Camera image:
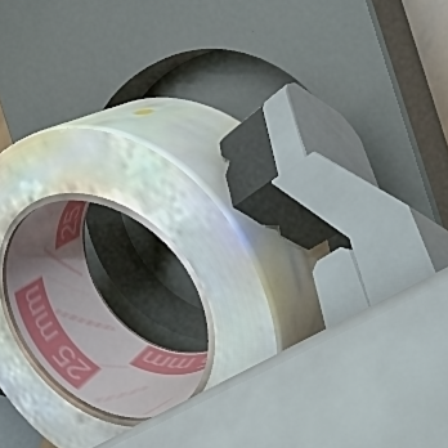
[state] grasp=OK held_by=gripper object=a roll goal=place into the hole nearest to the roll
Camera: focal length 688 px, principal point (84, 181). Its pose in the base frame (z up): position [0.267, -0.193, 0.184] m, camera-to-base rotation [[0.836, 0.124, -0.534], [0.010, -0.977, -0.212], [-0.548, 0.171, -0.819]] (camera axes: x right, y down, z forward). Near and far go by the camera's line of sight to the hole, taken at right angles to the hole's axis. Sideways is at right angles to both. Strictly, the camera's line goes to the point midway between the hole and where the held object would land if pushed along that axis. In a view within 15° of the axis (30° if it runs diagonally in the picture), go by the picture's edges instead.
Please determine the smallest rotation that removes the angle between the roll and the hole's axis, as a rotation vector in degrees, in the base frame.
[-6, 1, 0]

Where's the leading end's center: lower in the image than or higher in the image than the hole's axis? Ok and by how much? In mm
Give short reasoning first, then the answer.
Leading end at (168, 257), hole at (202, 200)
Gap along the axis ≈ 21.6 mm
Pushed straight in, it lands at (210, 232)
Its miss has a component of 31.9 px toward the bottom of the picture
Scale that way ≈ 4.31 px/mm
Offset = 31.9 / 4.31 = 7.4 mm
Answer: 7.4 mm lower

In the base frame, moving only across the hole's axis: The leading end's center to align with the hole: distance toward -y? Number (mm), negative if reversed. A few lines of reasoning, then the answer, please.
Move toward the bottom of the picture ≈ -7.4 mm, along [0.56, -0.83, 0.00]
Move away from the viewer ≈ -2.3 mm, along [-0.83, -0.56, 0.00]
y: -7.4 × -0.83 + -2.3 × -0.56 = 7.4 mm
Answer: -7.4

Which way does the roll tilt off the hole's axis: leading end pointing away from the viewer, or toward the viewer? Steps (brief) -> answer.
Leading end at (168, 257)
20 mm back along its center line: (118, 294)
If it were straight, that would be at (120, 285)
The difference has a component of 6.5 px away from the viewer
At about 4.37 px/mm, that's 6.5 / 4.37 = 1.5 mm
Its tail end leans asin(1.5 / 20) = 4° that way, so its leading end points toward the viewer
Answer: Toward

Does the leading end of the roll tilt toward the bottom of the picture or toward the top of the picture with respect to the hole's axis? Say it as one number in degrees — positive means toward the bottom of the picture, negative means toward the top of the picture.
-4

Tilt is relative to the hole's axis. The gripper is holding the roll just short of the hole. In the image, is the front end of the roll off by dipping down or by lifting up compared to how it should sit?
up

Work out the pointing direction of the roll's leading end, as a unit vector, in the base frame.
[0.02, 0.10, -1.00]

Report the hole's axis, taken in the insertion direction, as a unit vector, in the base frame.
[0.00, 0.00, -1.00]

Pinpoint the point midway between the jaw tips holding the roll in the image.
(130, 237)

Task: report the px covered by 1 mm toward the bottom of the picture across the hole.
4.3

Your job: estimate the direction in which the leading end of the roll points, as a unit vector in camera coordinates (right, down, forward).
[0.57, -0.26, 0.78]
